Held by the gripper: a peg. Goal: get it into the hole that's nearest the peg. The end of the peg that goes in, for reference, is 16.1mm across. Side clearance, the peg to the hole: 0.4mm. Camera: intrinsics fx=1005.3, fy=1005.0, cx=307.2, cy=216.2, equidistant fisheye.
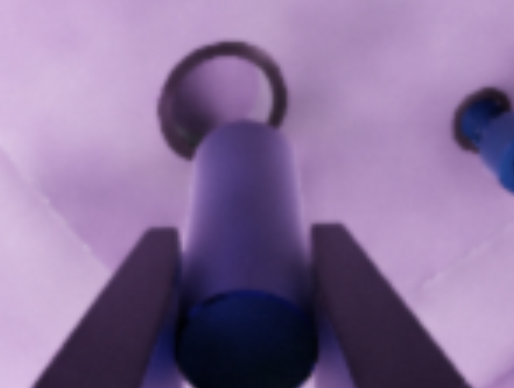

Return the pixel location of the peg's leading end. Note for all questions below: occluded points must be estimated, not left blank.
(245, 167)
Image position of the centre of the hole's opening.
(223, 106)
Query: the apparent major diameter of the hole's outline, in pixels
105 px
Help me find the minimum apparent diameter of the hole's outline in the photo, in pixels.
92 px
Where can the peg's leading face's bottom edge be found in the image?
(247, 213)
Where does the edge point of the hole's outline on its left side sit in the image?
(171, 113)
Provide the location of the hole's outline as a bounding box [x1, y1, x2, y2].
[172, 56, 273, 153]
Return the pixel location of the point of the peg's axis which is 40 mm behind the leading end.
(247, 308)
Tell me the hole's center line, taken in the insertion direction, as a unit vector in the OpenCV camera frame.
[-0.32, -0.46, 0.83]
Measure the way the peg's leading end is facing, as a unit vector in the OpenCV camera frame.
[-0.06, -0.46, 0.89]
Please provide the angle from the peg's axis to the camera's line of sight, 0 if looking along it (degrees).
25 deg
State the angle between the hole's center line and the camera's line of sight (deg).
26 deg
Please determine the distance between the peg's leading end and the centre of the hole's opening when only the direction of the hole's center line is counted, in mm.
14.1 mm
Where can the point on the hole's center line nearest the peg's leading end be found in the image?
(246, 139)
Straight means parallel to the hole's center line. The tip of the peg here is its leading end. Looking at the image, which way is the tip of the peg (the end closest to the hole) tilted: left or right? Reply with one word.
right
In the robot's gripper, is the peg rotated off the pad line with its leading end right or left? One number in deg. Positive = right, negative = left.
0
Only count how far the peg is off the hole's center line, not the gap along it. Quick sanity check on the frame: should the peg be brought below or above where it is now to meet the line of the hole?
Above
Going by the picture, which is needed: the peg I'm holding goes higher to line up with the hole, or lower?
higher
